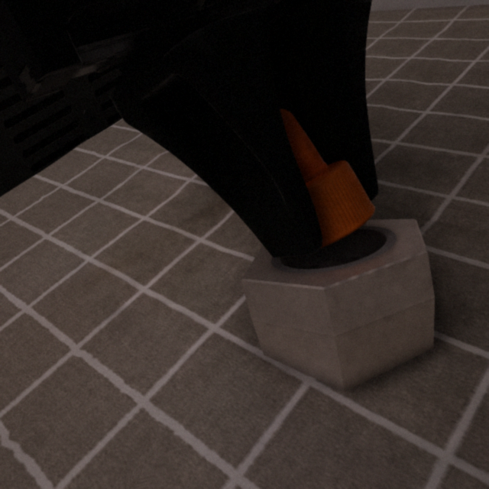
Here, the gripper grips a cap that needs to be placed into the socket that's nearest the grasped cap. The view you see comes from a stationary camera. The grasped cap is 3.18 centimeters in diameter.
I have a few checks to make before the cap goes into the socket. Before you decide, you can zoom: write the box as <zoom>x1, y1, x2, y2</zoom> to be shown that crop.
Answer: <zoom>250, 100, 460, 310</zoom>
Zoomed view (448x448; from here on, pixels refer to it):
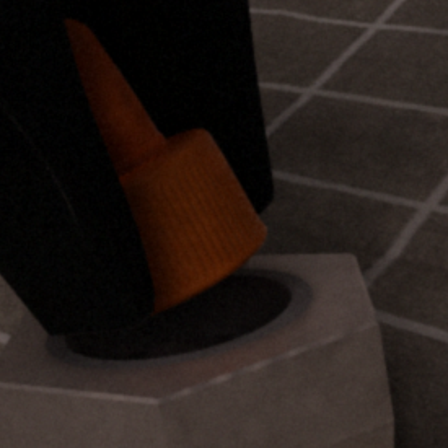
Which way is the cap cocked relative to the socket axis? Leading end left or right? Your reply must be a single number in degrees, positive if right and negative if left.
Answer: 15
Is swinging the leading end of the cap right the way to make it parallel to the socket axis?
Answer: No
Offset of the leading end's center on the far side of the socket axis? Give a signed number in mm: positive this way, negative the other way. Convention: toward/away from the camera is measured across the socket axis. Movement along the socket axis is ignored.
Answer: 3.1
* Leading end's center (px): [179, 274]
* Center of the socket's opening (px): [174, 314]
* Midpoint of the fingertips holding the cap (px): [161, 263]
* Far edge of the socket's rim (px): [168, 282]
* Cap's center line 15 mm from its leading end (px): [137, 196]
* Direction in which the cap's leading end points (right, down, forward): [0.50, 0.85, 0.19]
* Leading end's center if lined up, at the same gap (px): [167, 282]
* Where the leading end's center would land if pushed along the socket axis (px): [186, 305]
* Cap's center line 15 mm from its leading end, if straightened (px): [161, 188]
